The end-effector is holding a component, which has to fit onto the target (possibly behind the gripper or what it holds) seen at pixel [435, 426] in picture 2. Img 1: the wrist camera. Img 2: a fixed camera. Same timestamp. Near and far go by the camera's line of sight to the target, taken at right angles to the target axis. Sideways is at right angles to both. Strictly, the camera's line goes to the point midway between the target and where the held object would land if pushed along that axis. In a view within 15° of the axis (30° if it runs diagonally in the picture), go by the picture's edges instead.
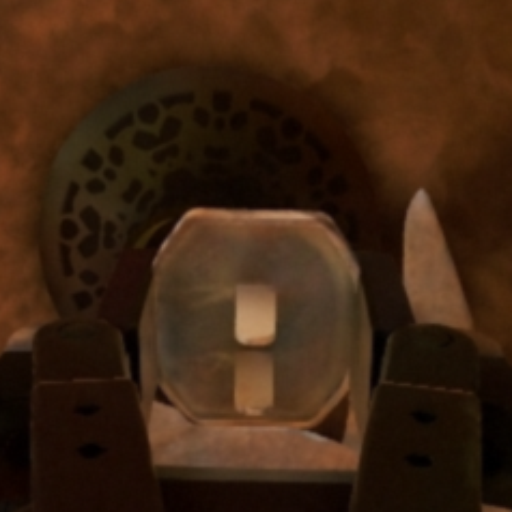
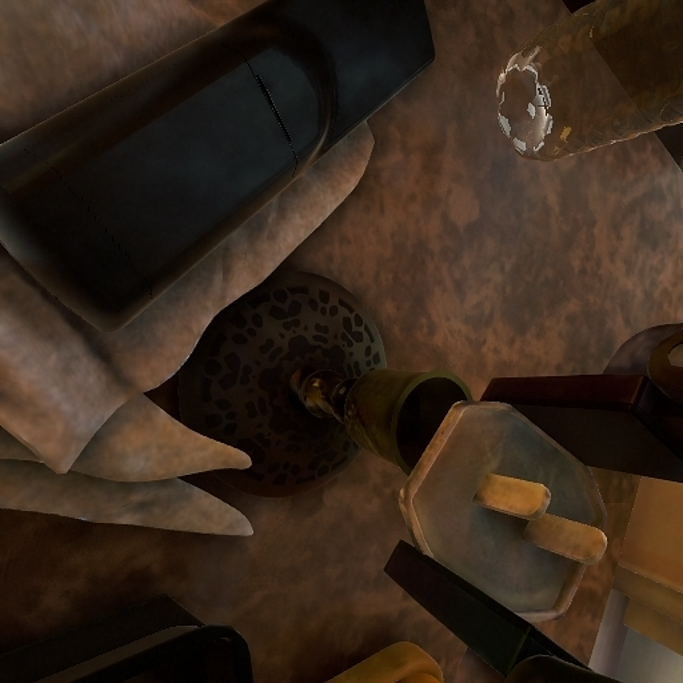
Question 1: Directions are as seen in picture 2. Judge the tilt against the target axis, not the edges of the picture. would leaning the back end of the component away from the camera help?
yes
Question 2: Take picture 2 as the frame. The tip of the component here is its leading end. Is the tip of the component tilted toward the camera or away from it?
away
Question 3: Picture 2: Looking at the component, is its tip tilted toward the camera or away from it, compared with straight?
away
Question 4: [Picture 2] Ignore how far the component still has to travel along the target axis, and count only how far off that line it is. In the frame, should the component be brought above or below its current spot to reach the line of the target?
Above
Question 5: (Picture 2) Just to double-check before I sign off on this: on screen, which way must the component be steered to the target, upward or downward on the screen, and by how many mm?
Upward, 12 mm
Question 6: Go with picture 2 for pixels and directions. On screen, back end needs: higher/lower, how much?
Lower, 6°
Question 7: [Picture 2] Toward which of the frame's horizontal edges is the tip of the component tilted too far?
Toward the bottom edge
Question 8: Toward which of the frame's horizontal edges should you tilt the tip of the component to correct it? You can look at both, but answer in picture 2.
Toward the top edge
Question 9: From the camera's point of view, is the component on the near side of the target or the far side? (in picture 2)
The near side.
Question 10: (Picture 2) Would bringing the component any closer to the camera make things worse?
Yes
